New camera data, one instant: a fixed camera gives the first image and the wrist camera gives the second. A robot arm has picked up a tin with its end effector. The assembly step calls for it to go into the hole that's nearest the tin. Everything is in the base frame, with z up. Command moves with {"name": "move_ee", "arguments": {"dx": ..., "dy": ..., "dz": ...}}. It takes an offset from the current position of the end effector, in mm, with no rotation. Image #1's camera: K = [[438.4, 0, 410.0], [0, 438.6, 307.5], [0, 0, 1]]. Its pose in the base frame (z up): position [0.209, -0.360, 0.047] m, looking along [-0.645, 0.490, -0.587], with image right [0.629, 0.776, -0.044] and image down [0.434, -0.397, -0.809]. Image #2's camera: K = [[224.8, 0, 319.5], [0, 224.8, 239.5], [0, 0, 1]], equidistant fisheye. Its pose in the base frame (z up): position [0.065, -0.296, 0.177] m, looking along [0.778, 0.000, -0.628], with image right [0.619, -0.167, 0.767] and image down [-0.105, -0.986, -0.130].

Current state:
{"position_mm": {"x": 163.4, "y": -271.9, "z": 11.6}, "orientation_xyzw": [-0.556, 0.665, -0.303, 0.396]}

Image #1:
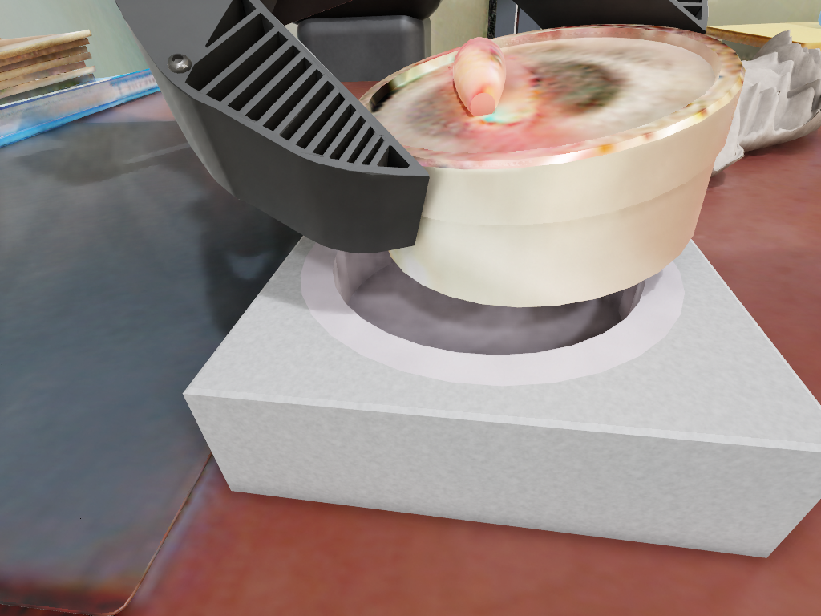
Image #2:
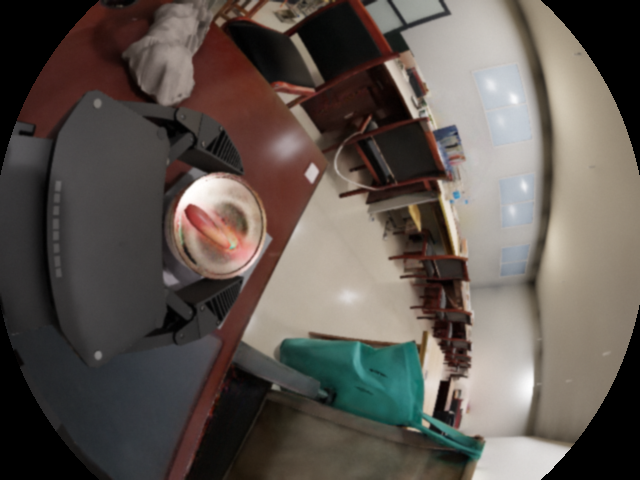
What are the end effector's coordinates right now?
{"x": 163.4, "y": -271.9, "z": 11.6}
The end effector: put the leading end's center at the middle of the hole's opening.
{"name": "move_ee", "arguments": {"dx": -1.8, "dy": -14.6, "dz": -8.9}}
